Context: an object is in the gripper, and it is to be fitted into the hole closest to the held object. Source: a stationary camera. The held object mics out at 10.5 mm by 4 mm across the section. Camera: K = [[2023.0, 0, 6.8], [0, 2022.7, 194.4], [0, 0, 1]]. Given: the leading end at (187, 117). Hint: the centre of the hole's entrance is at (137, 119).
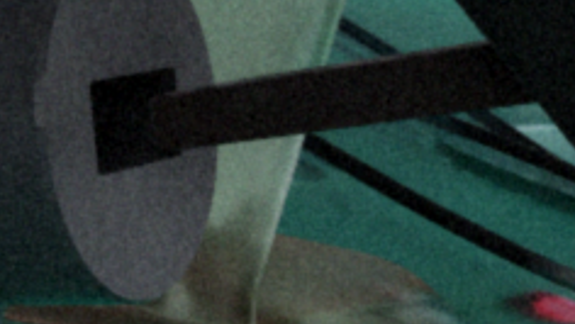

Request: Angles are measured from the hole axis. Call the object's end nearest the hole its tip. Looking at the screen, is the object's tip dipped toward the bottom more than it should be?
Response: Yes
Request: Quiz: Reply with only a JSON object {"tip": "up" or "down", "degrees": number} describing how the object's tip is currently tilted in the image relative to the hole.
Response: {"tip": "down", "degrees": 4}
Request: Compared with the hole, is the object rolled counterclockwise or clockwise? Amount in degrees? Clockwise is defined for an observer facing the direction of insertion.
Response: counterclockwise, 1 degree
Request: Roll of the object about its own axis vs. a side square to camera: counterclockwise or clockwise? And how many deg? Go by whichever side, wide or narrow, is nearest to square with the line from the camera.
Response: counterclockwise, 3 degrees
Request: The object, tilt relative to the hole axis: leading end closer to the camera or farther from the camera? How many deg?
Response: farther, 11 degrees
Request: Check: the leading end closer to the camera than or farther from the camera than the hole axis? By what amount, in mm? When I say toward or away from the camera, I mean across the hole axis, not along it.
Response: farther, 0.5 mm
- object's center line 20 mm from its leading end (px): (427, 82)
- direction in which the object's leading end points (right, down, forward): [-0.73, 0.09, 0.68]
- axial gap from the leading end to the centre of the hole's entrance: 3.8 mm
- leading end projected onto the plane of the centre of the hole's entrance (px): (140, 120)
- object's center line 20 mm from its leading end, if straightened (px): (454, 100)
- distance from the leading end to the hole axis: 0.5 mm
